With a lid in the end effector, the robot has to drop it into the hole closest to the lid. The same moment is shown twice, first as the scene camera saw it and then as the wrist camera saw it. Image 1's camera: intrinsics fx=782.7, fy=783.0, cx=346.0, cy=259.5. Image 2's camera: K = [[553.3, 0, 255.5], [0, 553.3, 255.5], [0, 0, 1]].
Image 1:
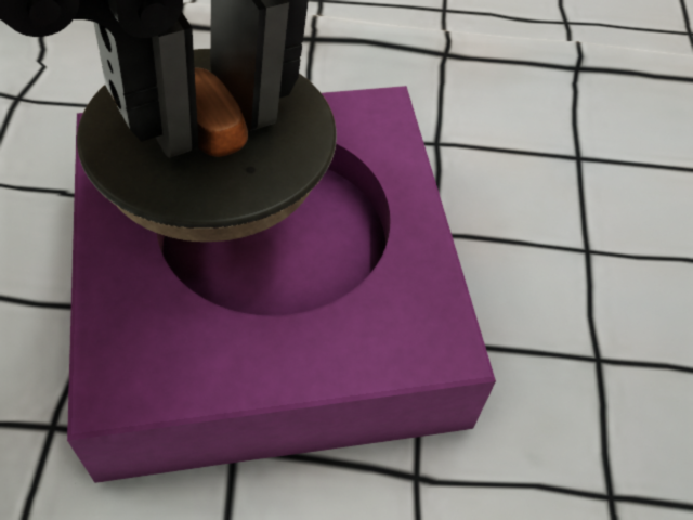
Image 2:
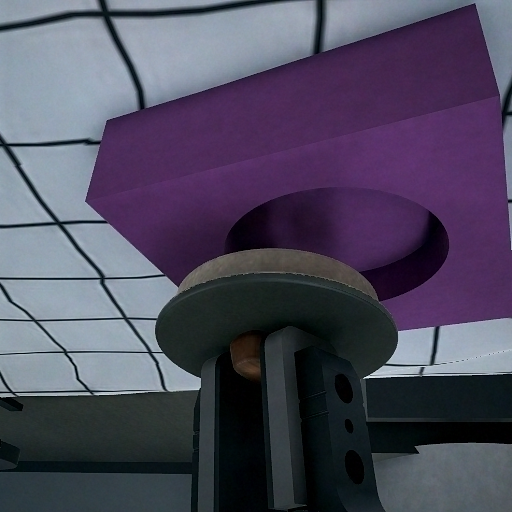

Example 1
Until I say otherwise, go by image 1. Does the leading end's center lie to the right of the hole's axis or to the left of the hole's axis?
left
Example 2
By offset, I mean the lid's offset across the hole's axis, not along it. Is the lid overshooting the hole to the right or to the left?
left
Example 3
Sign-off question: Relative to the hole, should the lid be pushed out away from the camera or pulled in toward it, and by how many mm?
In toward the camera, 6 mm
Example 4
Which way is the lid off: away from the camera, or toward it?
away
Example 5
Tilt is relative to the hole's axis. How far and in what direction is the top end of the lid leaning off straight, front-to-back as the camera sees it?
4° away from the camera
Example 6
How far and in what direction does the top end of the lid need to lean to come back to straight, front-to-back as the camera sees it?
4° toward the camera
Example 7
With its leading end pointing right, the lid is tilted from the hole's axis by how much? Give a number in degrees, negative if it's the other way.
-2
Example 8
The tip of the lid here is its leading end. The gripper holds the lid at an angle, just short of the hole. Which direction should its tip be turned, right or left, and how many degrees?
Right, 2 degrees
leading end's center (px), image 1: (212, 162)
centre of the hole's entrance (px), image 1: (274, 214)
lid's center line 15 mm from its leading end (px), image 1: (208, 116)
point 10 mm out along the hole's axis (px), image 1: (273, 190)
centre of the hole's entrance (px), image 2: (333, 257)
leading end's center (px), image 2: (276, 306)
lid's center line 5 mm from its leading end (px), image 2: (275, 323)
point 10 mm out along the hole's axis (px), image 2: (334, 288)
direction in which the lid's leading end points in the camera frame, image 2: [0.05, -0.81, 0.59]
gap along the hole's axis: 16 mm
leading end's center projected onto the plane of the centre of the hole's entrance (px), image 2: (277, 255)
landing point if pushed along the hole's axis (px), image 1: (217, 202)
